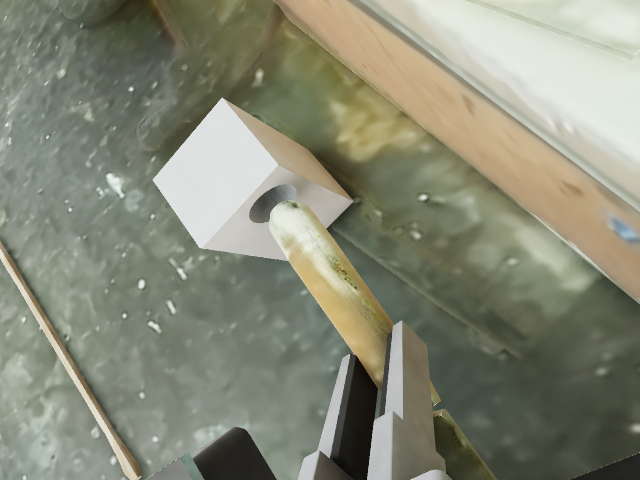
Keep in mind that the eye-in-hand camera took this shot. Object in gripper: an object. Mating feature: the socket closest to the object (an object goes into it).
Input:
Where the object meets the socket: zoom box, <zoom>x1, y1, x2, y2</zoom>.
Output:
<zoom>180, 160, 420, 400</zoom>
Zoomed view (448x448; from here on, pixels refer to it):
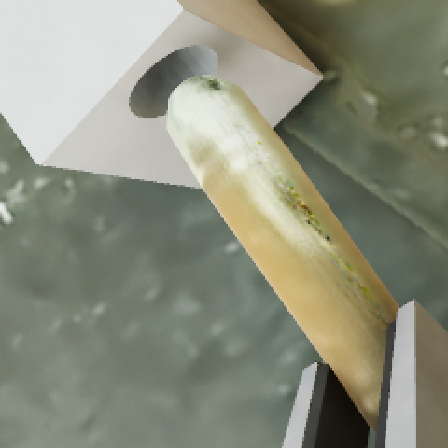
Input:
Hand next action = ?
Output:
Swing the object's tail end 4° right, pivoting on its leading end. Shift the object 1.9 mm left and 2.0 mm to the far side. Then slide it straight in.
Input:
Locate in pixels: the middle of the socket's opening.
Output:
(174, 82)
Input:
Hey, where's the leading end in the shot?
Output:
(191, 90)
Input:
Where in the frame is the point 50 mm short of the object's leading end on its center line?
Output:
(319, 273)
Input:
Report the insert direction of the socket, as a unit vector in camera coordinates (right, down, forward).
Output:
[-0.59, -0.72, 0.37]
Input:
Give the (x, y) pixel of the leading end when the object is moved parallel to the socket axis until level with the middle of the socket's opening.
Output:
(178, 73)
